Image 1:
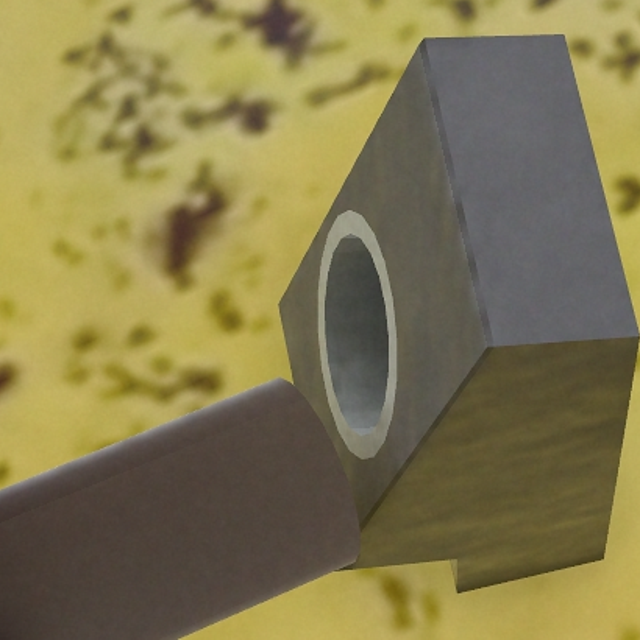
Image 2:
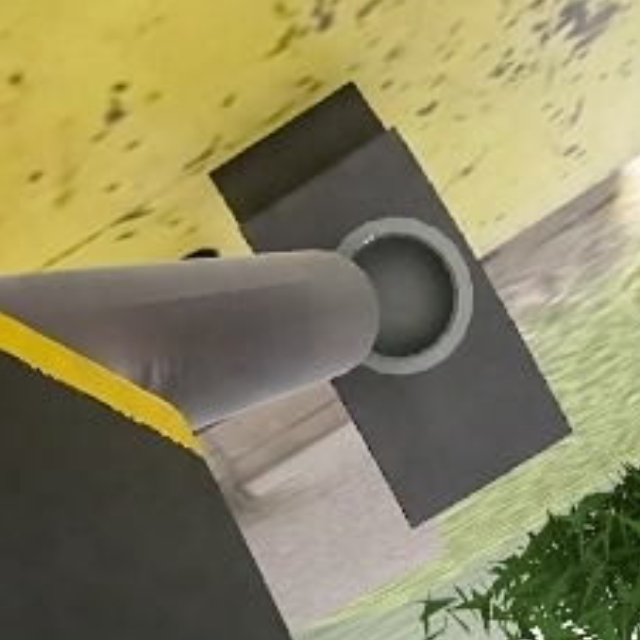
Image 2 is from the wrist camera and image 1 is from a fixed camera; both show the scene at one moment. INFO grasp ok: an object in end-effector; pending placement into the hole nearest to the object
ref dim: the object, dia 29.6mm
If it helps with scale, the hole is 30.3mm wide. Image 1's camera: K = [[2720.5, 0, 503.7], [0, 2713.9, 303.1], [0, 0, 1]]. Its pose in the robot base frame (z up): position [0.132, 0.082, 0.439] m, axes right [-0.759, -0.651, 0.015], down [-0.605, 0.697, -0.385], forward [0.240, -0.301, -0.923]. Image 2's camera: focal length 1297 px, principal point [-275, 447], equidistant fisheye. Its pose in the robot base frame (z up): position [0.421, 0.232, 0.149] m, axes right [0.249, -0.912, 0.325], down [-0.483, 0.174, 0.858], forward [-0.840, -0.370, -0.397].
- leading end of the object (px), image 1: [312, 470]
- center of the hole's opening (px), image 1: [355, 334]
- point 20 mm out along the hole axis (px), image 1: [227, 343]
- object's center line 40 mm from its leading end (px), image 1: [64, 574]
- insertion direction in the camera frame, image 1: [0.93, -0.06, 0.36]
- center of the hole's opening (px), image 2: [397, 295]
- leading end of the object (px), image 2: [320, 314]
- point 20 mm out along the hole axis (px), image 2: [402, 295]
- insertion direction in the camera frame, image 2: [0.45, -0.11, 0.89]
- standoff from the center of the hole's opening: 8.7 mm
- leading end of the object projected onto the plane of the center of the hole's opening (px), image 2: [320, 313]
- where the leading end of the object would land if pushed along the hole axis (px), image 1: [368, 466]

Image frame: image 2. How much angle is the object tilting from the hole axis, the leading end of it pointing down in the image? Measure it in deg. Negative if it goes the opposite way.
-4

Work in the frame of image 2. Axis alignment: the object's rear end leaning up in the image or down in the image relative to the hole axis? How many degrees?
down, 4°

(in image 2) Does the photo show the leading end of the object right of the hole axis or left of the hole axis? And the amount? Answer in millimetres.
left, 19.2 mm

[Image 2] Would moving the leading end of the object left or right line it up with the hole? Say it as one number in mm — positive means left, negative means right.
-19.2

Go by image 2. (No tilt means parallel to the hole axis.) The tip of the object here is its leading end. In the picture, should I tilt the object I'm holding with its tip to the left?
Yes

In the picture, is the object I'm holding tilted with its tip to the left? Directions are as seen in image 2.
No

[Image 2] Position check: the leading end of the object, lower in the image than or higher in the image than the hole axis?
lower

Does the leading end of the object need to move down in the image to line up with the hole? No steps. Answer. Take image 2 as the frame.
no

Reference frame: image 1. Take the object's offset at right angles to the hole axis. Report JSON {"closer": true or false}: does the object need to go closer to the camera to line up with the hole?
{"closer": false}

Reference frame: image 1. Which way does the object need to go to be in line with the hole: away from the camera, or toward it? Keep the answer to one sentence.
It needs to go away from the camera.
